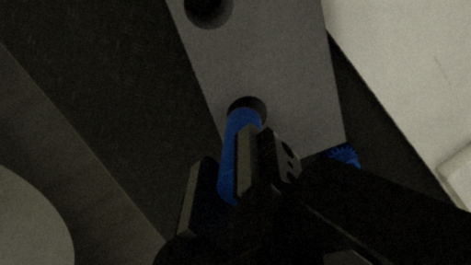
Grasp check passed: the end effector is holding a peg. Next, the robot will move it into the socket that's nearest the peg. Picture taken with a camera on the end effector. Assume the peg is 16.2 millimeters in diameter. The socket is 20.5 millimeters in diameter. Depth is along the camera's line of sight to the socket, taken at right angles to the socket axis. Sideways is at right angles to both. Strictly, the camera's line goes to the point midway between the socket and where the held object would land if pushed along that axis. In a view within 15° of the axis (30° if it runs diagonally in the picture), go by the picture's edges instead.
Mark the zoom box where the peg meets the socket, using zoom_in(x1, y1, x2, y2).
zoom_in(160, 50, 270, 160)
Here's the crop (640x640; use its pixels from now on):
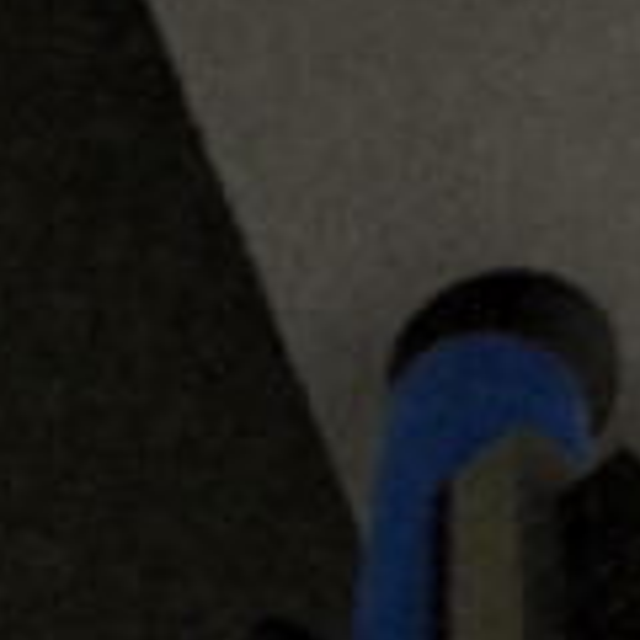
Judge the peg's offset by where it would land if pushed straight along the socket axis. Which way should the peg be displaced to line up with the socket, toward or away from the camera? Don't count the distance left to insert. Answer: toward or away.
away
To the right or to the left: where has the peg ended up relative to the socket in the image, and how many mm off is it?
To the left, 2.6 mm
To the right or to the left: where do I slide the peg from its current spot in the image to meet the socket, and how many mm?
To the right, 2.6 mm
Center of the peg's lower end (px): [487, 421]
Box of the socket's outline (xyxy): [384, 269, 621, 487]
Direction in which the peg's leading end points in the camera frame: [0.05, -0.48, 0.87]
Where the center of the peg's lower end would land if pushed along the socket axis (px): [462, 365]
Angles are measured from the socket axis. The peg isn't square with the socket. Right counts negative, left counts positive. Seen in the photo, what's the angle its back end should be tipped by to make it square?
-12°
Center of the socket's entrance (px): [503, 381]
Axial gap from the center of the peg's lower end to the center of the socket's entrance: 10.3 mm
